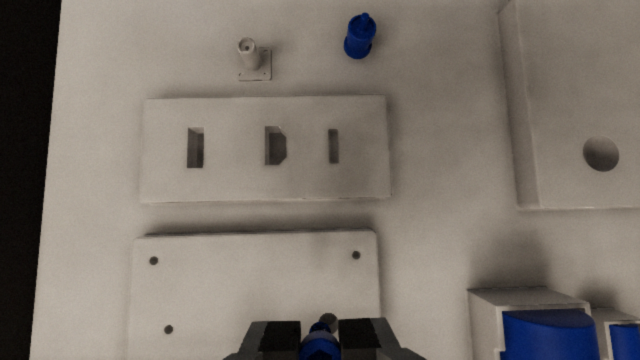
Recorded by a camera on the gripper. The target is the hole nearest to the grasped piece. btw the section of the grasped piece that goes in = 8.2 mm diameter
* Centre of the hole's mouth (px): (328, 323)
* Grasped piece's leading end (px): (320, 333)
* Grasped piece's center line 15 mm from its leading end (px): (320, 347)
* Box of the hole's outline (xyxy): [318, 313, 338, 334]
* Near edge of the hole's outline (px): (327, 313)
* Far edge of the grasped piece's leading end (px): (320, 346)
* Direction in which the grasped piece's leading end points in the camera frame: [0.00, 0.27, 0.96]
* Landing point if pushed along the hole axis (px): (319, 314)
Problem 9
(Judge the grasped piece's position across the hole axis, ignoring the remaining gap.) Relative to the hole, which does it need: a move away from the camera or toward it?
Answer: away
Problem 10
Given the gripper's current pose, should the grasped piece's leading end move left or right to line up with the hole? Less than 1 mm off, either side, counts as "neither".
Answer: Right
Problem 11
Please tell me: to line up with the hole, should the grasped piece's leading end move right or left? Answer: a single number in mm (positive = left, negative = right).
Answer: -4
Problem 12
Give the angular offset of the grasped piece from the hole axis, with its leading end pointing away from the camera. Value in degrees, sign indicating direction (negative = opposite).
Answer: 9
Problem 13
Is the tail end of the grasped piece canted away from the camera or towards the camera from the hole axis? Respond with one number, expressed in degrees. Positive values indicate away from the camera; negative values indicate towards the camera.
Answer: -9
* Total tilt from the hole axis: 9°
